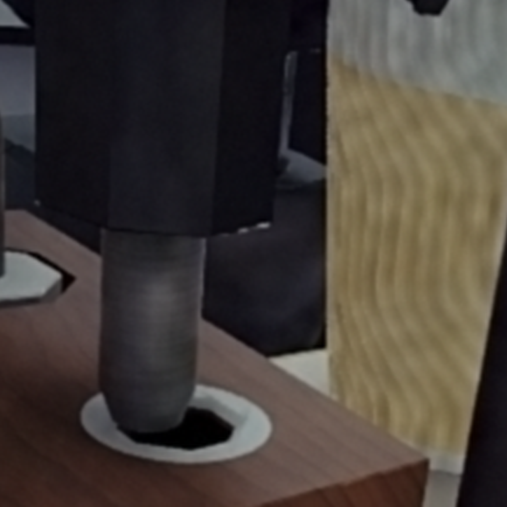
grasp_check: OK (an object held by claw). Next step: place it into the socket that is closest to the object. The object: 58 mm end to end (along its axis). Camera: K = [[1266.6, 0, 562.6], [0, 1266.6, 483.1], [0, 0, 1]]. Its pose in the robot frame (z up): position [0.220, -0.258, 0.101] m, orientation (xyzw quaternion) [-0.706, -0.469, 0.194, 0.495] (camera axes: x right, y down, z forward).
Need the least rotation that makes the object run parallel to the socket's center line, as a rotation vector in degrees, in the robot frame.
[0, 1, 0]
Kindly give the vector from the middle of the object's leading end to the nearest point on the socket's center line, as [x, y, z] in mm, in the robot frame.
[-0.3, 3.5, 0.0]
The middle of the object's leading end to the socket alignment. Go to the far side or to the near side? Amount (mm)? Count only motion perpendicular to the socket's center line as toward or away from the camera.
far side, 1.2 mm
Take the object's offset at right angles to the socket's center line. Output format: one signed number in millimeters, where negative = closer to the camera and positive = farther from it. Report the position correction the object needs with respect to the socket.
1.2
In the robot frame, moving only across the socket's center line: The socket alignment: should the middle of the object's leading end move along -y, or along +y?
+y
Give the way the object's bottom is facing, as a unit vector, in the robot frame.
[0.01, 0.01, -1.00]
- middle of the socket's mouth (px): (177, 420)
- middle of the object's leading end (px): (146, 418)
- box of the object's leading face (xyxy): [106, 403, 185, 435]
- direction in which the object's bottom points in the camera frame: [-0.18, 0.88, 0.43]
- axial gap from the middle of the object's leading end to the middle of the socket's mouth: 0.5 mm
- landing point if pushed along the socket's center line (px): (146, 422)
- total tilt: 1°
